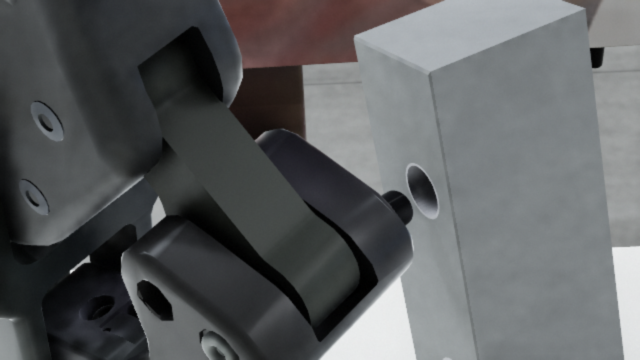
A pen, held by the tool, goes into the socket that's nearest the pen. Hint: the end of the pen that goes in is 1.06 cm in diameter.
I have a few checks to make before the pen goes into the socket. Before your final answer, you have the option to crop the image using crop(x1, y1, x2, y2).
crop(350, 120, 480, 250)
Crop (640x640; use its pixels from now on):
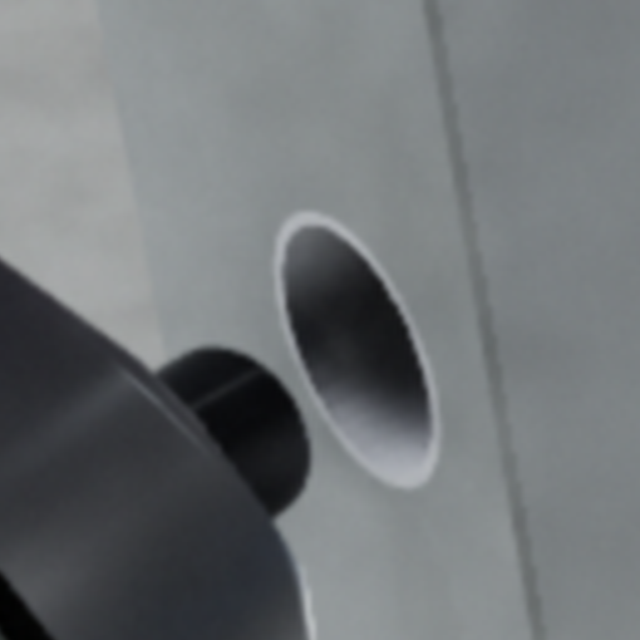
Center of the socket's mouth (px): (356, 350)
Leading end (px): (242, 425)
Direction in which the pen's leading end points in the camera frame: [0.62, -0.40, 0.67]
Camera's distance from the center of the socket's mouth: 31.4 cm
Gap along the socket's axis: 4.4 mm
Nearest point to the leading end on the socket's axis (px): (277, 385)
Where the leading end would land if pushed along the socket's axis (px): (320, 391)
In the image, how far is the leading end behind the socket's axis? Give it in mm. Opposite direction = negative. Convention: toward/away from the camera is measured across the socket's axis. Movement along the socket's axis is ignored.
5.8
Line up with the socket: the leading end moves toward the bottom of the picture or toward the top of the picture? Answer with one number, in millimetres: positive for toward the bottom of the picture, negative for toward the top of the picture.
-1.1
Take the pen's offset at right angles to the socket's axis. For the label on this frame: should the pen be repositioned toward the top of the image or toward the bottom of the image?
Top
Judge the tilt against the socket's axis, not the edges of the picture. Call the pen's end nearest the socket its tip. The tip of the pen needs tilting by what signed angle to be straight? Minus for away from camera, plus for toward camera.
+22°
